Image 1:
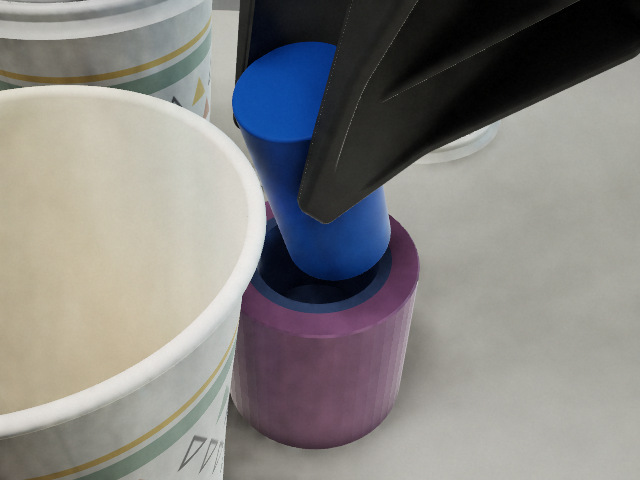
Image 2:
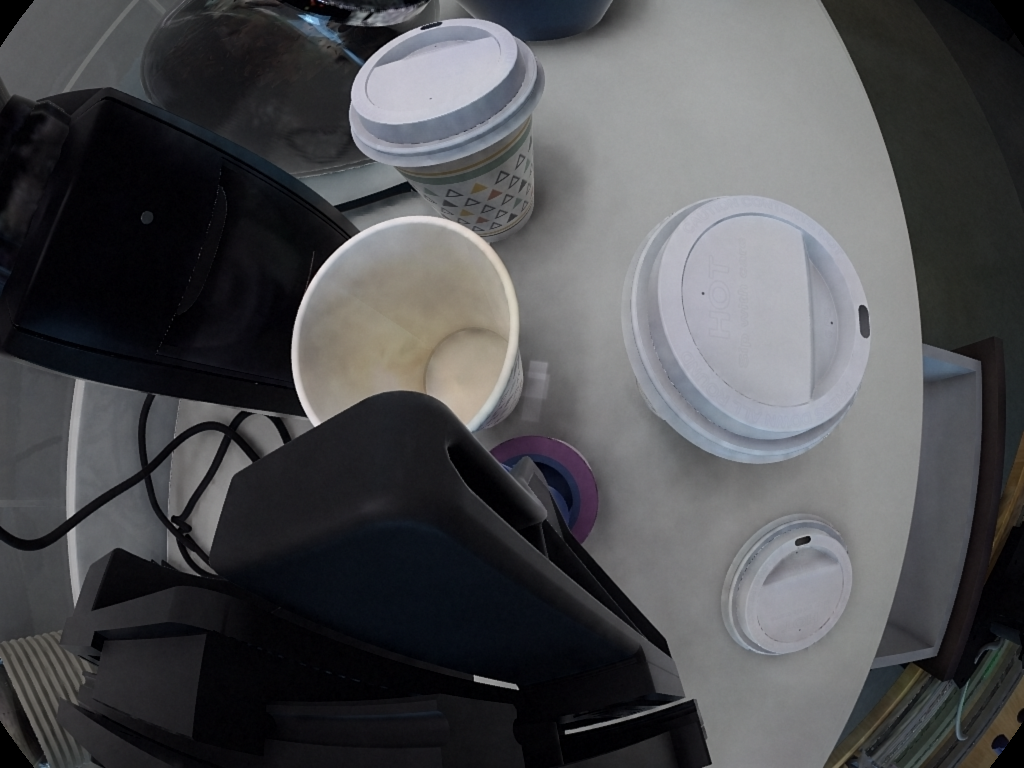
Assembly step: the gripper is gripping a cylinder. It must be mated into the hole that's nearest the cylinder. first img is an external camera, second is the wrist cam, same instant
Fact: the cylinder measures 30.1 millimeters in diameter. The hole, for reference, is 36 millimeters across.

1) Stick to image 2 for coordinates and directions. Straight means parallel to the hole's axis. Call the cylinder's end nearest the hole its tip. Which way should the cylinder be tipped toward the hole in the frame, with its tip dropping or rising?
rising

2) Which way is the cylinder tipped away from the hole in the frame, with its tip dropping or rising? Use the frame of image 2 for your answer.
dropping

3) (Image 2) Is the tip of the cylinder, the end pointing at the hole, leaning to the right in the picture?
Yes

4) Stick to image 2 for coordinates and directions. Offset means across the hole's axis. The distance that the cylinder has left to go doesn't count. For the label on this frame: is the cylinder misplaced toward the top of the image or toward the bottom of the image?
Bottom

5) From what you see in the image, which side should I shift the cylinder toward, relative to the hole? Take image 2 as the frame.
The left
